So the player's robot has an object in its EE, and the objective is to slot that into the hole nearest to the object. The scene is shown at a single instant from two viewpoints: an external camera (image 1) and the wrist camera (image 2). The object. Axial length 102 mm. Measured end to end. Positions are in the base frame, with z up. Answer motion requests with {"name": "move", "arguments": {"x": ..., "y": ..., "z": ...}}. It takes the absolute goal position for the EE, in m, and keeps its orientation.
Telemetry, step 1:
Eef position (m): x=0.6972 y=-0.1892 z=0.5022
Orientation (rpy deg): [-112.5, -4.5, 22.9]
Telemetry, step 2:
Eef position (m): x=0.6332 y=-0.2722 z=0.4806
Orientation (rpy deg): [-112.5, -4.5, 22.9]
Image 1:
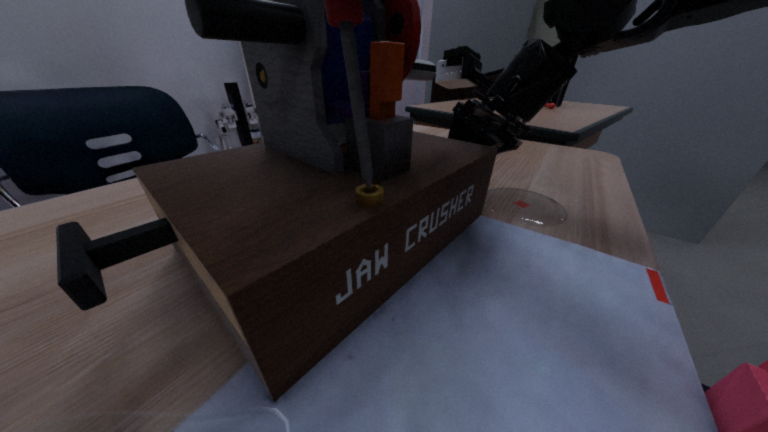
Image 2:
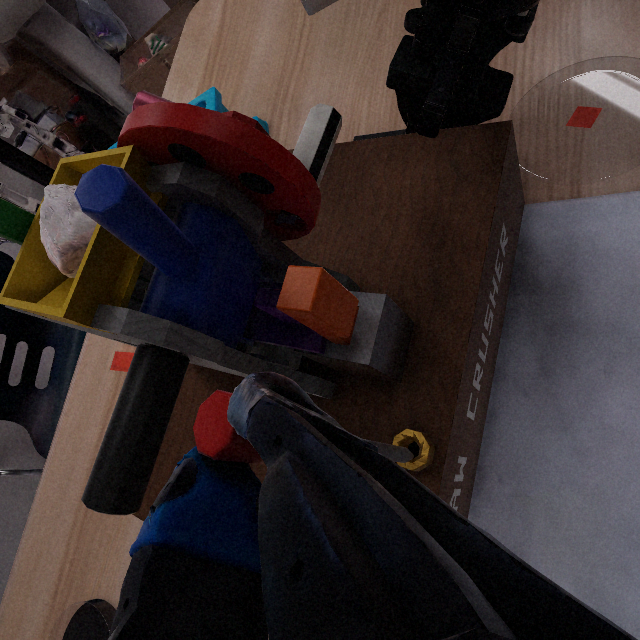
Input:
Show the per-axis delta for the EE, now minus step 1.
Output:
x=-0.0640 y=-0.0830 z=-0.0216
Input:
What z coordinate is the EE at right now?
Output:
0.4806
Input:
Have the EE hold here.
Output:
{"name": "move", "arguments": {"x": 0.6332, "y": -0.2722, "z": 0.4806}}
